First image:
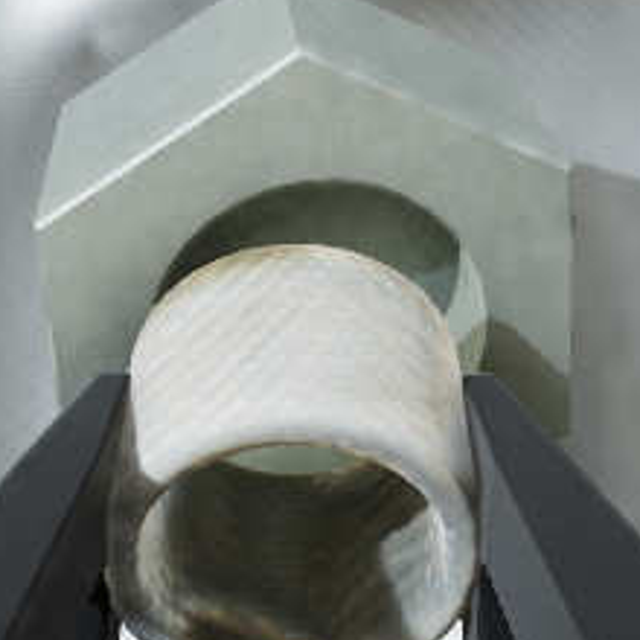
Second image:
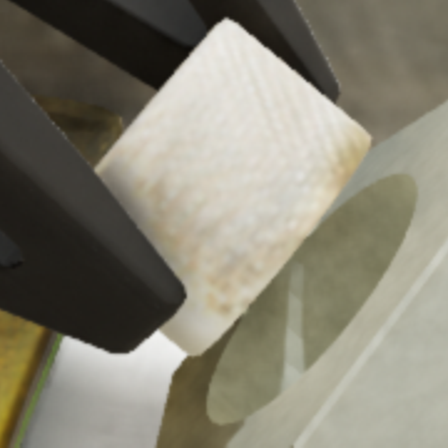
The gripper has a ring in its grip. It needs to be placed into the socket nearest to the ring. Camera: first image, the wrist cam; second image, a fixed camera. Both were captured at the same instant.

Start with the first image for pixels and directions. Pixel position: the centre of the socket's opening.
x=319, y=336

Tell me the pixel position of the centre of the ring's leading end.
x=295, y=373

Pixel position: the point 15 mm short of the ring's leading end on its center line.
x=293, y=511

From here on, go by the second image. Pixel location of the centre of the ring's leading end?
x=284, y=247

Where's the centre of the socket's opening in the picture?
x=310, y=295

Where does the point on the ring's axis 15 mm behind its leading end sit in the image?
x=173, y=155

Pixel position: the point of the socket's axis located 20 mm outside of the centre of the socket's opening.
x=166, y=174

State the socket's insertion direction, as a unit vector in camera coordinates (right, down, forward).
[0.72, 0.66, 0.21]

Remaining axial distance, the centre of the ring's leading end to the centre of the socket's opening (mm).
5.0 mm

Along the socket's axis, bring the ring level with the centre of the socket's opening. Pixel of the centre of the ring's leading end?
x=319, y=276

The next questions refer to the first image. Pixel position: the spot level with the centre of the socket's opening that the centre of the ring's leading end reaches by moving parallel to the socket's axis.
x=290, y=342

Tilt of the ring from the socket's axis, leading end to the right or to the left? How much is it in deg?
7 degrees right

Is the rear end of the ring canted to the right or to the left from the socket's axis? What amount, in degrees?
7 degrees left

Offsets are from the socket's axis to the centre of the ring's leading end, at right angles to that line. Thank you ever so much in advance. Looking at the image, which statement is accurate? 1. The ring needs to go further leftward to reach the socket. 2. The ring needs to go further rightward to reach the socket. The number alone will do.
2

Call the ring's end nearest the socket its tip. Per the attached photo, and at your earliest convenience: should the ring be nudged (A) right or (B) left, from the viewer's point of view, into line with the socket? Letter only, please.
A

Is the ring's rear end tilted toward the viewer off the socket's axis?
no

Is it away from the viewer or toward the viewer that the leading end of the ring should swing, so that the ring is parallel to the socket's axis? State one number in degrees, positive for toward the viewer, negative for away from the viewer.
-9
